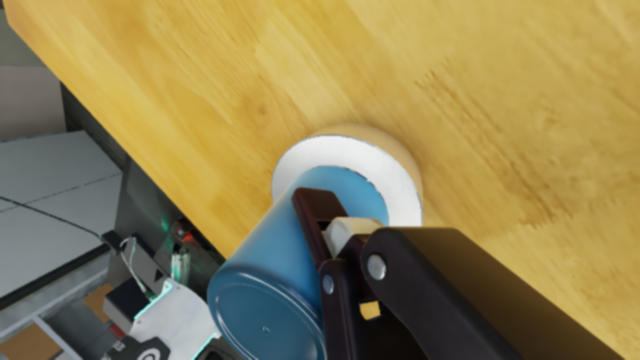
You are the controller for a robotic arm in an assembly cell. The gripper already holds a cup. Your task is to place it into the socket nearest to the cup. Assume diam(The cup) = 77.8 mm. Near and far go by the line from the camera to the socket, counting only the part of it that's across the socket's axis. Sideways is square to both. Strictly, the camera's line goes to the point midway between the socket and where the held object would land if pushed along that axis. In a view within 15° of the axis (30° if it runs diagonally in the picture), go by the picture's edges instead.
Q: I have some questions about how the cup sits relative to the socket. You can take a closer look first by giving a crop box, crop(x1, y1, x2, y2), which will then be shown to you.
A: crop(180, 40, 500, 360)
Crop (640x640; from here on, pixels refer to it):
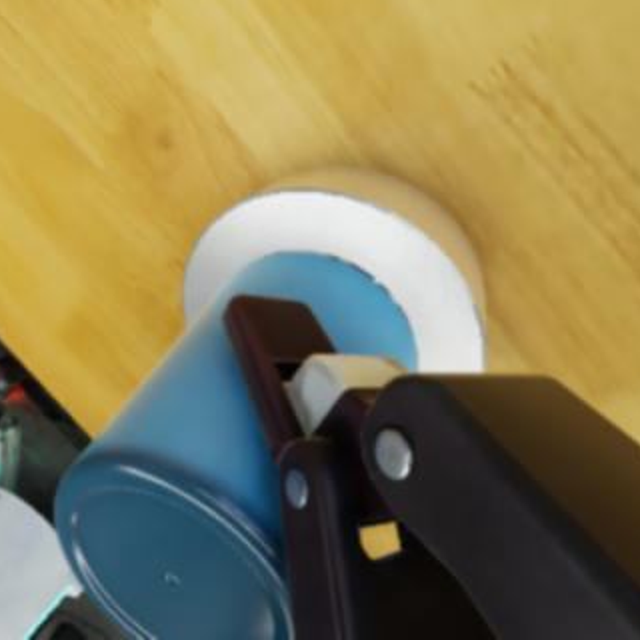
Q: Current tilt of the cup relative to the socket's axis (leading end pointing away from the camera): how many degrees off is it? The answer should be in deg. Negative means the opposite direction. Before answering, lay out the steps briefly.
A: If it were straight, the cup would be seen about 41° from end-on
It's seen about 35° from end-on
Its rear end leans 41 - 35 = 6° towards the camera, so its leading end points away from the camera
Final answer: +6
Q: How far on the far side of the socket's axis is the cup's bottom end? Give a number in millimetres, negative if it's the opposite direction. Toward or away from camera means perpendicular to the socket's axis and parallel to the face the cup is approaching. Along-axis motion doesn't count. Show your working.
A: Leading end at (304, 355), socket at (311, 343)
Gap along the axis ≈ 14.5 mm
Pushed straight in, it lands at (317, 334)
Its miss has a component of 11.2 px towards the camera
Scale that way ≈ 1.99 px/mm
Offset = 11.2 / 1.99 = 5.6 mm
Final answer: -5.6
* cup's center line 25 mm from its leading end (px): (280, 396)
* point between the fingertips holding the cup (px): (210, 384)
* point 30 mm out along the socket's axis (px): (281, 392)
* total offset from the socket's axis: 5.6 mm
